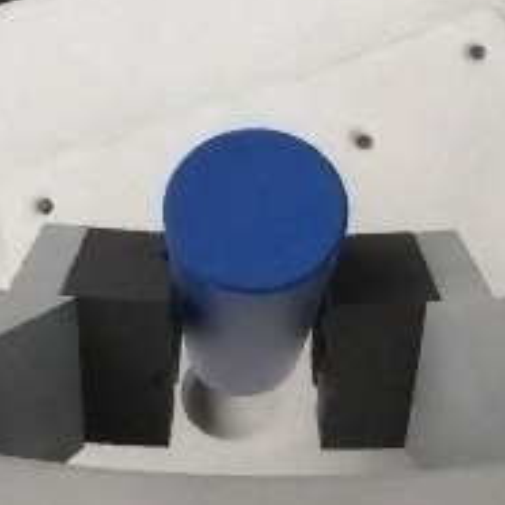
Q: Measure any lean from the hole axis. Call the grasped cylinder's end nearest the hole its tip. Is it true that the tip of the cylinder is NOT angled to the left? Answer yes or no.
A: no
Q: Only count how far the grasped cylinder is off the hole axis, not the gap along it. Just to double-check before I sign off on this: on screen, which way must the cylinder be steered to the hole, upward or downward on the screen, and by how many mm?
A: Downward, 1.7 mm
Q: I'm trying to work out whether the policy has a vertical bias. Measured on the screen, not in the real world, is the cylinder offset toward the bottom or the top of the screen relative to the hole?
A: Top
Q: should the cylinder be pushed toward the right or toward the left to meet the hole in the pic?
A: toward the left
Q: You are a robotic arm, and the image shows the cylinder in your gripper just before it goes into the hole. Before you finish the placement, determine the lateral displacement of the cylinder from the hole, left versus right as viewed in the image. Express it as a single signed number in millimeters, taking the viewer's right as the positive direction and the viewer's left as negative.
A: +4.1 mm
